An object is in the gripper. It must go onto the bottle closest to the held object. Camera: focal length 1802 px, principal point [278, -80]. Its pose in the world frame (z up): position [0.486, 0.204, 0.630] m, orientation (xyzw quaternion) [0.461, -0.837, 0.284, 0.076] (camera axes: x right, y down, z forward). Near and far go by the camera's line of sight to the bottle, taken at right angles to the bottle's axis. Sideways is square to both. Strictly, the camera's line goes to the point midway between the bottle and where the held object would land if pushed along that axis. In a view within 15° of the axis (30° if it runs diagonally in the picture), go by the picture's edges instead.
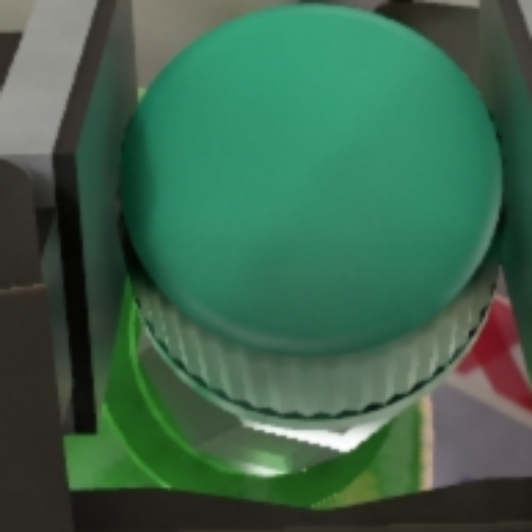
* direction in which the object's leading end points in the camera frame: [0.03, 0.53, 0.85]
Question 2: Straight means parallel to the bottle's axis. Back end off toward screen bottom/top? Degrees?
Toward screen top, 18.1°
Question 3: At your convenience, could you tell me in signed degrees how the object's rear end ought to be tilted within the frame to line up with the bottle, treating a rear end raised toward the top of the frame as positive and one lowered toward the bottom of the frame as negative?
-18.1°
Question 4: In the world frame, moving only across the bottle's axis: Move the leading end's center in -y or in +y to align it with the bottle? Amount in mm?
-y, 3 mm
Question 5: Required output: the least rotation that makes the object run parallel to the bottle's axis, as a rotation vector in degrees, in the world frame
[16, -20, 0]
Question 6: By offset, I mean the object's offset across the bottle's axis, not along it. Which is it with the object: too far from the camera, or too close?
Too close to the camera, 4 mm.
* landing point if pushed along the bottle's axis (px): [258, 280]
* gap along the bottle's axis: 12 mm
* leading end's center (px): [313, 246]
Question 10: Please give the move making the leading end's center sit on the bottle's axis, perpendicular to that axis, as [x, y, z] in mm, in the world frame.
[-4.8, -3.3, 0.0]
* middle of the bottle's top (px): [315, 306]
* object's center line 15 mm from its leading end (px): [310, 174]
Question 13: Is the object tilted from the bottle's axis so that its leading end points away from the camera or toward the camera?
away
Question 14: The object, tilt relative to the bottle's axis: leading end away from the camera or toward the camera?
away
